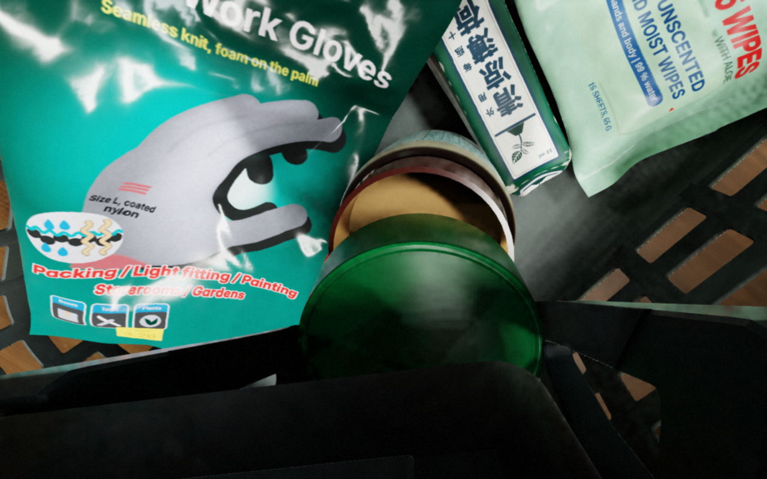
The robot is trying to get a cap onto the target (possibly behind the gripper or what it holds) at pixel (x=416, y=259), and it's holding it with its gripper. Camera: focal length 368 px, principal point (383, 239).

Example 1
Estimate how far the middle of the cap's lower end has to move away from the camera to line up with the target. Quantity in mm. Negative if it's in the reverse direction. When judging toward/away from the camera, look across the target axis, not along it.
-15.8
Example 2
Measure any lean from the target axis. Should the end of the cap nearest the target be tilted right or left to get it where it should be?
right
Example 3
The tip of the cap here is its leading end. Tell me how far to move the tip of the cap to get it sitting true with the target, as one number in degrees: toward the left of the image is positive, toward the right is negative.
-7°
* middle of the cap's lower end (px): (417, 312)
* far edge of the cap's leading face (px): (400, 391)
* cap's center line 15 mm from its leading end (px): (418, 342)
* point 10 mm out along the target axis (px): (413, 273)
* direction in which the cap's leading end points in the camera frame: [0.07, -0.38, 0.92]
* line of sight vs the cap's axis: 33°
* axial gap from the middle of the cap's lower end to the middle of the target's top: 6.0 mm
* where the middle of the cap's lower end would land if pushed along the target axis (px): (418, 303)
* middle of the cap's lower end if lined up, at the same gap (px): (414, 267)
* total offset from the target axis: 16.2 mm
